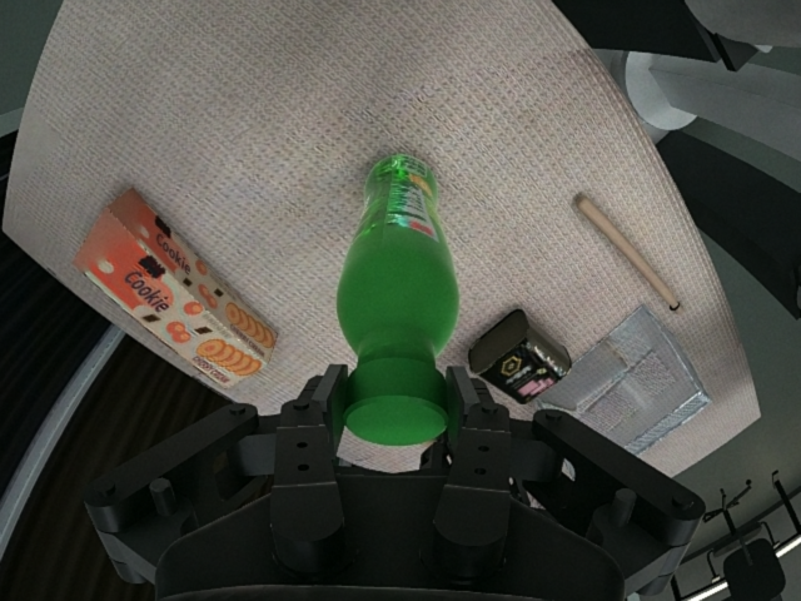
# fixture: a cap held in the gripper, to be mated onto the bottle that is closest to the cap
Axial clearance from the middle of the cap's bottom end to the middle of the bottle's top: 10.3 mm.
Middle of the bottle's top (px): [396, 374]
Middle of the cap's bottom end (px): [396, 387]
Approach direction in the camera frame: [0.01, -0.57, 0.82]
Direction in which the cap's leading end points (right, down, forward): [0.02, -0.71, 0.71]
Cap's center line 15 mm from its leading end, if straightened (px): [395, 416]
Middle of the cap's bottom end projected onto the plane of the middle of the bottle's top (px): [397, 369]
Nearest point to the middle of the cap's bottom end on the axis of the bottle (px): [395, 392]
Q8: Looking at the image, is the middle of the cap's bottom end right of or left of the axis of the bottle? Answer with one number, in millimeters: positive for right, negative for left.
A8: 0.4
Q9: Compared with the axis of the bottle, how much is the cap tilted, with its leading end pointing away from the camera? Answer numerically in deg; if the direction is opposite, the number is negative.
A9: -10
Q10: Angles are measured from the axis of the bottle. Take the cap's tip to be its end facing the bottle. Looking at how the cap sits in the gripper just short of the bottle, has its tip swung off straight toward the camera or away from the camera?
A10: Its tip has swung 10° toward the camera.
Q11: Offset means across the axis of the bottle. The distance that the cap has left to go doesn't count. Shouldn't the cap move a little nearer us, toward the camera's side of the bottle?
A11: No
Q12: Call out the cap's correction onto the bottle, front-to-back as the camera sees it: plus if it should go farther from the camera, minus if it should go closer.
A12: +3.2 mm
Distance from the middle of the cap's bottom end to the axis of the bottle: 3.2 mm
